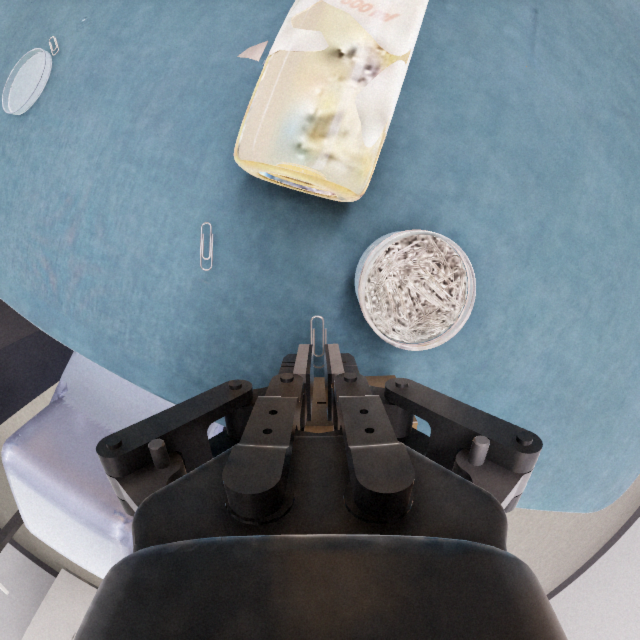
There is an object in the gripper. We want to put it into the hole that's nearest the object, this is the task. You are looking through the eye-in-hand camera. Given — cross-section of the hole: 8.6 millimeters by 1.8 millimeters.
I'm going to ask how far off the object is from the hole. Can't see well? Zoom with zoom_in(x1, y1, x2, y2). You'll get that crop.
zoom_in(240, 280, 380, 420)
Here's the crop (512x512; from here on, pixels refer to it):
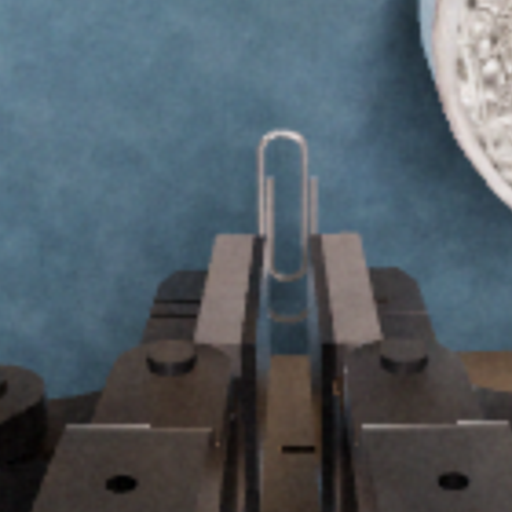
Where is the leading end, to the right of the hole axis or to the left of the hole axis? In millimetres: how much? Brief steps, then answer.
Leading end at (288, 322), hole at (308, 449)
Gap along the axis ≈ 20.4 mm
Pushed straight in, it lands at (291, 447)
Its miss has a component of 17.3 px to the left
Scale that way ≈ 6.83 px/mm
Offset = 17.3 / 6.83 = 2.5 mm
=> Left, 2.5 mm
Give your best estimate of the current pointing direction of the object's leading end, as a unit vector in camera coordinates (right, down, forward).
[0.01, 0.94, 0.35]
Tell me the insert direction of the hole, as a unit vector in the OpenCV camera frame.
[0.01, 0.96, 0.28]
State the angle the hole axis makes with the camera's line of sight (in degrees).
59 degrees
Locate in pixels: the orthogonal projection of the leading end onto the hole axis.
(307, 323)
